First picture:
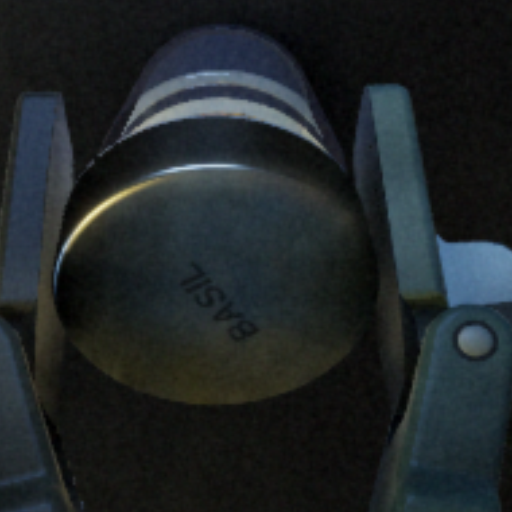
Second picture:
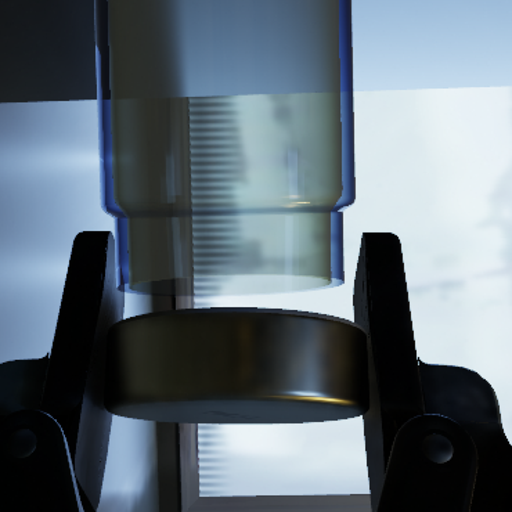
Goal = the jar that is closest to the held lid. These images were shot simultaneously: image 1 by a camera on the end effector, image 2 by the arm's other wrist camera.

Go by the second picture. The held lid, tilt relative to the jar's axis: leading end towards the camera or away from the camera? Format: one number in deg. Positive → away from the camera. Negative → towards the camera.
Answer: +19

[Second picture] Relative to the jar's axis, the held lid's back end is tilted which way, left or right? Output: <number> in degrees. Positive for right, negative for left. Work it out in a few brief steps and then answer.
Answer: Leading end at (236, 334)
10 mm back along its center line: (236, 392)
If it were straight, that would be at (238, 391)
The difference has a component of 1.8 px left
At about 5.79 px/mm, that's 1.8 / 5.79 = 0.3 mm
Its back end leans asin(0.3 / 10) = 2° that way, so its leading end points right
So: -2
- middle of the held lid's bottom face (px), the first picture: (214, 240)
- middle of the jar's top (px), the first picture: (221, 198)
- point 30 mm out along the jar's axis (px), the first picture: (220, 260)
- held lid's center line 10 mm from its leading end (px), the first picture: (215, 284)
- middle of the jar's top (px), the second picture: (228, 215)
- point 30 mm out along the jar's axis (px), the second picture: (232, 386)
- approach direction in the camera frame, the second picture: [-0.03, -1.00, -0.03]
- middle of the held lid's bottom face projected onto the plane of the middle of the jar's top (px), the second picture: (233, 214)
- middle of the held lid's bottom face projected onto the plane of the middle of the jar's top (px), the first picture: (215, 200)

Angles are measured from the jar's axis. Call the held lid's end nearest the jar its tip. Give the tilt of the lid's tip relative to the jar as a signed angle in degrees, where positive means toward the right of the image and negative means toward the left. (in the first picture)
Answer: -2°

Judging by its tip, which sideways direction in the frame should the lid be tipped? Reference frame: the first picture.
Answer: Right
